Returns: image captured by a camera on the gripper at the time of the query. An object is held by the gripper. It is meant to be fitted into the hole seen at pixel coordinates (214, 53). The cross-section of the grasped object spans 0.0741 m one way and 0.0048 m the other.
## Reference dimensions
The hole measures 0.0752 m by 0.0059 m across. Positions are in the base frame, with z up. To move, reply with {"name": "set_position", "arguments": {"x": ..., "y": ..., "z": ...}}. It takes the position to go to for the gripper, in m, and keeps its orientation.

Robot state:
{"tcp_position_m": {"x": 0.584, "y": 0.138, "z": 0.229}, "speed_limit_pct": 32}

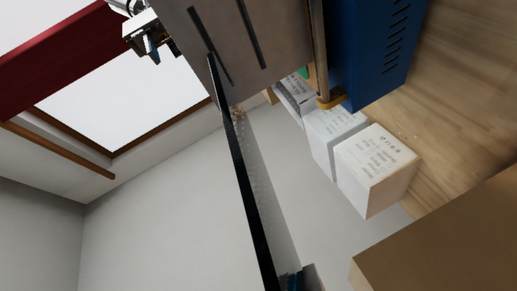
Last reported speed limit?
32%
